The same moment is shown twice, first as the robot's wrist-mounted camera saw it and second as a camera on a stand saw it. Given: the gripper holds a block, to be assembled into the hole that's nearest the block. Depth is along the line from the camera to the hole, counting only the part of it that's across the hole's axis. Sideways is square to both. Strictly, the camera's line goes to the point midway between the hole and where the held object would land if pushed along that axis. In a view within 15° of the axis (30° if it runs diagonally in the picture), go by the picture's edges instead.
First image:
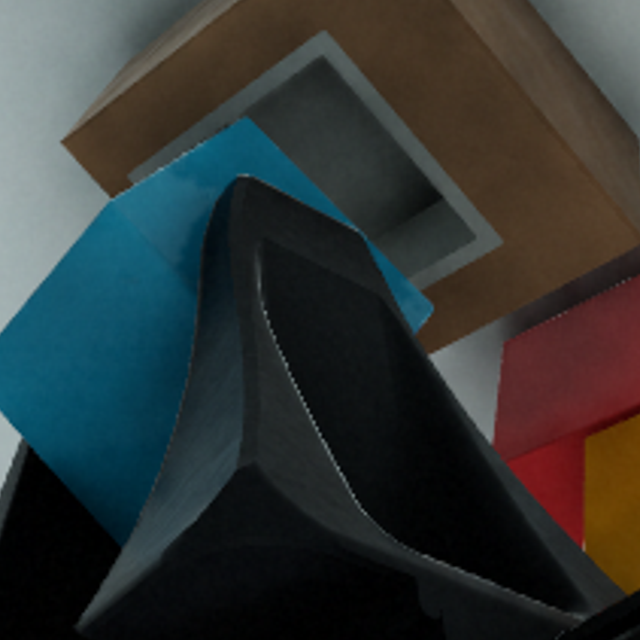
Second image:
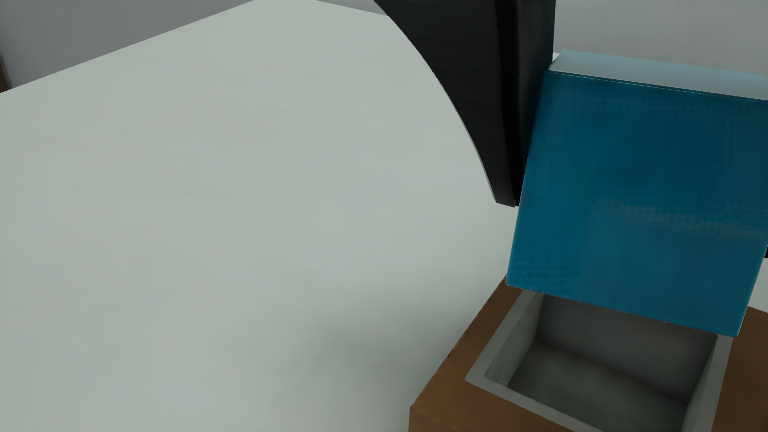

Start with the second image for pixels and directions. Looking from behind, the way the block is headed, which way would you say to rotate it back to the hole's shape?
Clockwise.
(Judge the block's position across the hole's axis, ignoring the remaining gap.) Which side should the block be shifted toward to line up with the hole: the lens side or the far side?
the lens side
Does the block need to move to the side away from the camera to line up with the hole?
No
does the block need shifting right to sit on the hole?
yes
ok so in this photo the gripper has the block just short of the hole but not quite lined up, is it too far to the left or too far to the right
too far to the left
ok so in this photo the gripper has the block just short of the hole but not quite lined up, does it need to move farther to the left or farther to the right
farther to the right
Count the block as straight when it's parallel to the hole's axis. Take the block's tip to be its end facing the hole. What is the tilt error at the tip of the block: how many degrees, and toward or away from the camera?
14.1° toward the camera
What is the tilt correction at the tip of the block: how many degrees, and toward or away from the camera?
14.1° away from the camera
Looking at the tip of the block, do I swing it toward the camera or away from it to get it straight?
Away
